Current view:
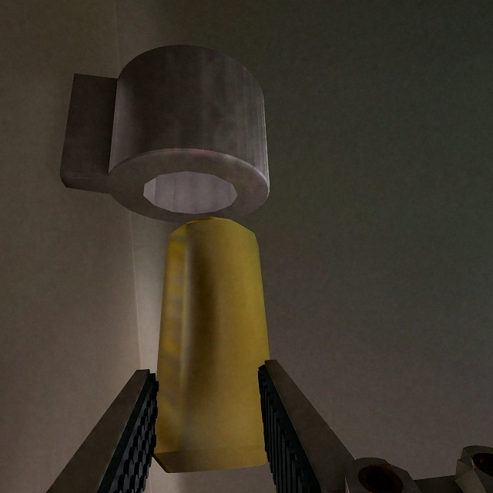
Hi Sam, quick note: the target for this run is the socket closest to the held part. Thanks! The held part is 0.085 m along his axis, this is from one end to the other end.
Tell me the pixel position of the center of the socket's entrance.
(191, 195)
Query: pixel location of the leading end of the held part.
(212, 237)
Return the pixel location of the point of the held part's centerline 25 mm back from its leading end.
(213, 288)
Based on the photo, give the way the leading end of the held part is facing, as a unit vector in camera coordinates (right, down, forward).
[-0.07, -0.84, 0.53]
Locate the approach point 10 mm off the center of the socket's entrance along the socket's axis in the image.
(190, 216)
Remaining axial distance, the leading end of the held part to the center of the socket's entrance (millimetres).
17.5 mm
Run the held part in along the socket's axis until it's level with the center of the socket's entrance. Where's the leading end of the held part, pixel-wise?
(212, 201)
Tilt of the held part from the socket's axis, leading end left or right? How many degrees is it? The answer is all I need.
0°
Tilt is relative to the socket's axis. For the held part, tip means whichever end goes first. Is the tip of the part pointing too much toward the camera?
No
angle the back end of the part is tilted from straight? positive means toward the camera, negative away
+15°
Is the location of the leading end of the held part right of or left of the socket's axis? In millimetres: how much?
9.4 mm right
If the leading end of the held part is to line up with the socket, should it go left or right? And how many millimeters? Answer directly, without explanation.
9.4 mm left
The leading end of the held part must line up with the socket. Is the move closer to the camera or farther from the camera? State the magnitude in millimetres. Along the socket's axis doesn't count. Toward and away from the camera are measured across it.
5.5 mm closer
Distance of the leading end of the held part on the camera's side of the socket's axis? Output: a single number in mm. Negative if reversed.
-5.5
